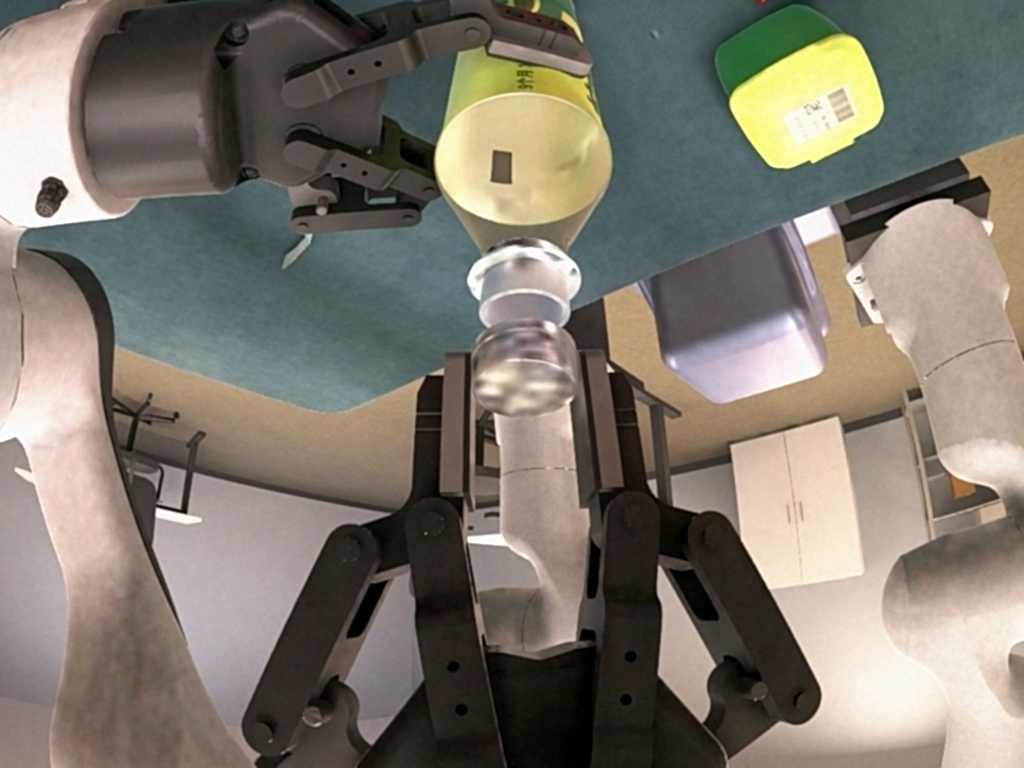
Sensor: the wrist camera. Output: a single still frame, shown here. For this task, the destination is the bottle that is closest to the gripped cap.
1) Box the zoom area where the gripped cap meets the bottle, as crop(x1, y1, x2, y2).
crop(410, 260, 580, 430)
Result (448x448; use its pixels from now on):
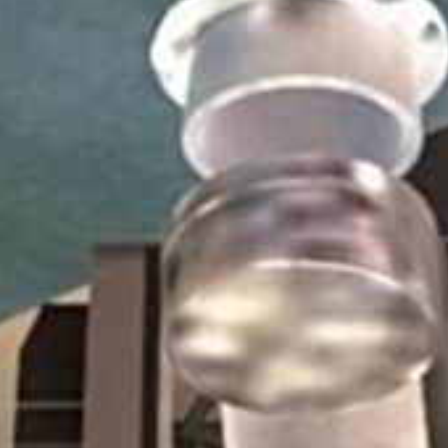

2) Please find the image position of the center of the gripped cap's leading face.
(299, 247)

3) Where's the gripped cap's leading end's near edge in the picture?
(296, 151)

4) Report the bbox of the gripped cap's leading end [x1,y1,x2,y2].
[161, 151, 436, 328]

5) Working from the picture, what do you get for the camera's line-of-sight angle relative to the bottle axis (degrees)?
58.3 degrees

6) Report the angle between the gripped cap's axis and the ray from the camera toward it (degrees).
50.5 degrees

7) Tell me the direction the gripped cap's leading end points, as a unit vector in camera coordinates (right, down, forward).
[-0.03, -0.81, 0.59]

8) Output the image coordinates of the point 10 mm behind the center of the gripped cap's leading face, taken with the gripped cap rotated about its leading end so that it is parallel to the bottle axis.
(300, 337)

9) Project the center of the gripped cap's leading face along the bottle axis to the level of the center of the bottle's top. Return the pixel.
(298, 160)

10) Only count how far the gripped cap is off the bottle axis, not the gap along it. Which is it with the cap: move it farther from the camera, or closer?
Move it closer to the camera, 3 mm.

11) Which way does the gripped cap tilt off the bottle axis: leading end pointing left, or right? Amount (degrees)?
left, 2.0 degrees

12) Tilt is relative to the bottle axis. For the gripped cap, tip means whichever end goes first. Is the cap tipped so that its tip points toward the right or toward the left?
Its tip points toward the left.

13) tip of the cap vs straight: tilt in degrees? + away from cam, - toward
+12.3°
